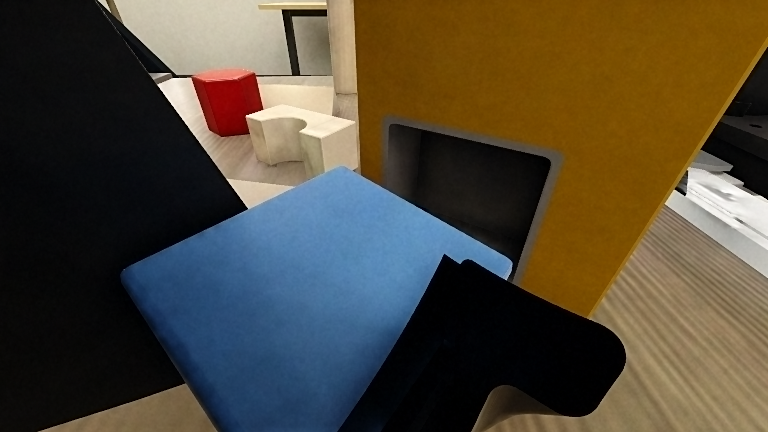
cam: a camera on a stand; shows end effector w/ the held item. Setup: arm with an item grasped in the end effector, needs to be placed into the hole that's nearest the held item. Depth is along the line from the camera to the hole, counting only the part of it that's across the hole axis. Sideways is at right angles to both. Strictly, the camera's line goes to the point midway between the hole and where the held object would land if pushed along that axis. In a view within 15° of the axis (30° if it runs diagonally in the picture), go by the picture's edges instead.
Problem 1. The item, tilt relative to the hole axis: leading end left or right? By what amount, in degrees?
8 degrees right
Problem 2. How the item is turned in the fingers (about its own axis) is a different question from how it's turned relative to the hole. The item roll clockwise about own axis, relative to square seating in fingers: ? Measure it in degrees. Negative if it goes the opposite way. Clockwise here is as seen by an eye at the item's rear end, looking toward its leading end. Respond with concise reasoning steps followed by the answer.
Across its leading end, its midline runs from (339, 227) to (484, 329)
Square in the fingers, that would run from (339, 237) to (488, 319)
So it's rolled about 9° clockwise
Answer: 9
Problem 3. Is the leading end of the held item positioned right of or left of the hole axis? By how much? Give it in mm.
0.5 mm right
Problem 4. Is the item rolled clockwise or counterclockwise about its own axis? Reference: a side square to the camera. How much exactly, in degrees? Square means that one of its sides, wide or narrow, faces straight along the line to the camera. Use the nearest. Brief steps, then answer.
Across its leading end, its midline runs from (339, 227) to (484, 329)
Square to the camera, that would run from (344, 205) to (466, 345)
So it's rolled about 23° counterclockwise
Answer: 23 degrees counterclockwise
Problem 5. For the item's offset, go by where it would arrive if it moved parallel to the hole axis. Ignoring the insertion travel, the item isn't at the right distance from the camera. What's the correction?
Move it farther from the camera.
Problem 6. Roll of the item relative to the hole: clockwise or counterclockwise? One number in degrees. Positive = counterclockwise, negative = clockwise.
-6
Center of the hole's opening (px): (451, 205)
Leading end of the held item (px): (402, 271)
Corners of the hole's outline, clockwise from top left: (387, 121), (557, 159), (510, 284), (386, 234)
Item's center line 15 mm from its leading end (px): (333, 332)
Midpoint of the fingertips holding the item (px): (353, 384)
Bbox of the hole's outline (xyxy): [386, 121, 557, 284]
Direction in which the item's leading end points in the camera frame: [0.65, -0.44, 0.62]
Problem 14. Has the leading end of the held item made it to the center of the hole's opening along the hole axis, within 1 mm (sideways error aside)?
No
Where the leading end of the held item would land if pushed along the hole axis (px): (462, 195)
